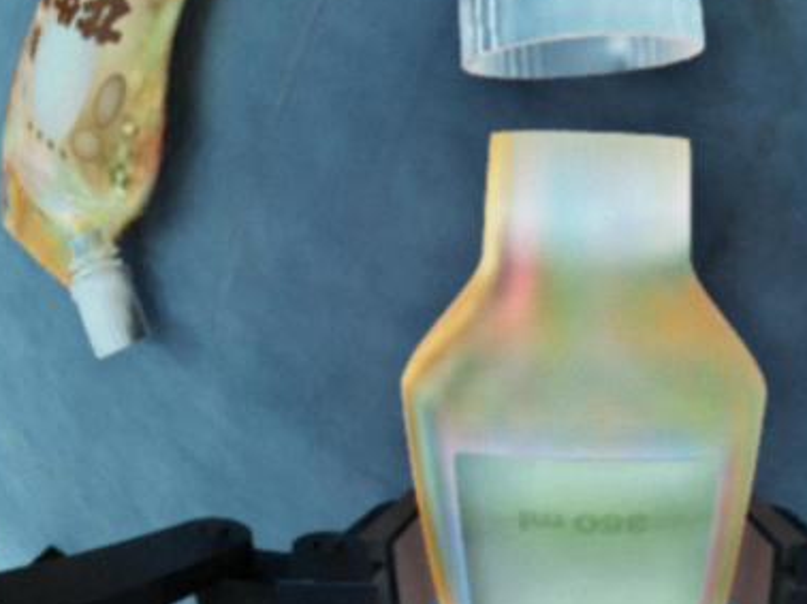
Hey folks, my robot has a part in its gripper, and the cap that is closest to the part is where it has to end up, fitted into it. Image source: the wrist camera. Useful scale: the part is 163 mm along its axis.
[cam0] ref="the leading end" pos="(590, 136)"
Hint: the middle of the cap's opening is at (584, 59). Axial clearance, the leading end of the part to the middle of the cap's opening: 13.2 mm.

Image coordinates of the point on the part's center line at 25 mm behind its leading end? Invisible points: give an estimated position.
(585, 283)
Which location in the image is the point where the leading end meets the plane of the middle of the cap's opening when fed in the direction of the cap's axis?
(584, 59)
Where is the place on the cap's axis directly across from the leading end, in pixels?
(590, 136)
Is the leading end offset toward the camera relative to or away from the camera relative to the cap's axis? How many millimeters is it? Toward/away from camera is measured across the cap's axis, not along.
0 mm
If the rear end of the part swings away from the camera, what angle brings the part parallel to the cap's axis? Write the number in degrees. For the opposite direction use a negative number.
1.4
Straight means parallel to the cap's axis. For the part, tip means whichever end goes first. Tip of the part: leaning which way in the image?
Right
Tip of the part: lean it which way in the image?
Left
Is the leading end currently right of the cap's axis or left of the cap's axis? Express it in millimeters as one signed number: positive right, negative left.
0
